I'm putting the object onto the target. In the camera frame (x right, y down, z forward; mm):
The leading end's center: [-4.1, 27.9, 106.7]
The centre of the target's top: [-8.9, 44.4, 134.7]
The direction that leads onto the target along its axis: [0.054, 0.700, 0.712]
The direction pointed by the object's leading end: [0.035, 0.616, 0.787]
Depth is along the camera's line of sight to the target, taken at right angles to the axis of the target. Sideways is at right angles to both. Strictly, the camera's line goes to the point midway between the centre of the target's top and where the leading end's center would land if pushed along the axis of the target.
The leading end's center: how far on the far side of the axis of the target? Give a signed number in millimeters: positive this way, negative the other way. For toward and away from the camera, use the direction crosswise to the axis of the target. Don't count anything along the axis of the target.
-9.0
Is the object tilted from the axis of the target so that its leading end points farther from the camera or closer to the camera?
farther
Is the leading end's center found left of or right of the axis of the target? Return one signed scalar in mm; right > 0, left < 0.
4.7
